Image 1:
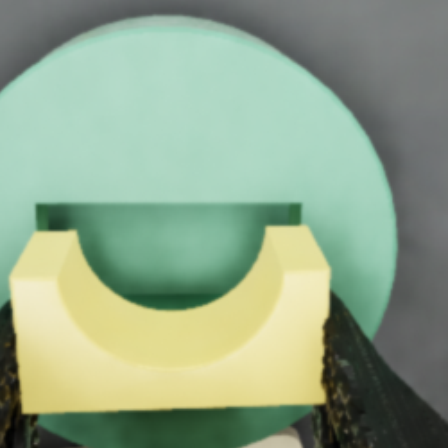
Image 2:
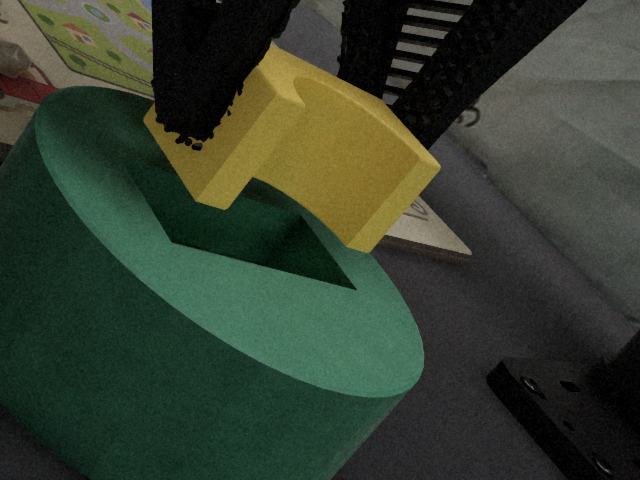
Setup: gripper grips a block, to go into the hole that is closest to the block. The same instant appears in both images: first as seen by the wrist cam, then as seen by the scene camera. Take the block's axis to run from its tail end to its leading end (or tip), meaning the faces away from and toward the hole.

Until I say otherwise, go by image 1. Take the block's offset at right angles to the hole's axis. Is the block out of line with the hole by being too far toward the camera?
No
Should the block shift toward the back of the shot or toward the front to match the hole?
Toward the front
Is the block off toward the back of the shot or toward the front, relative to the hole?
Toward the back
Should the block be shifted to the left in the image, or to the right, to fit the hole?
It should be shifted to the left.
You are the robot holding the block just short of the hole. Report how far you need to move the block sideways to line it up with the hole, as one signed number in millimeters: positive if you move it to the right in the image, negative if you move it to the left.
-0.6 mm
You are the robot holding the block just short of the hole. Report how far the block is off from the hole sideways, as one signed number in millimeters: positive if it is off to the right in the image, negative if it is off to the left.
+0.6 mm
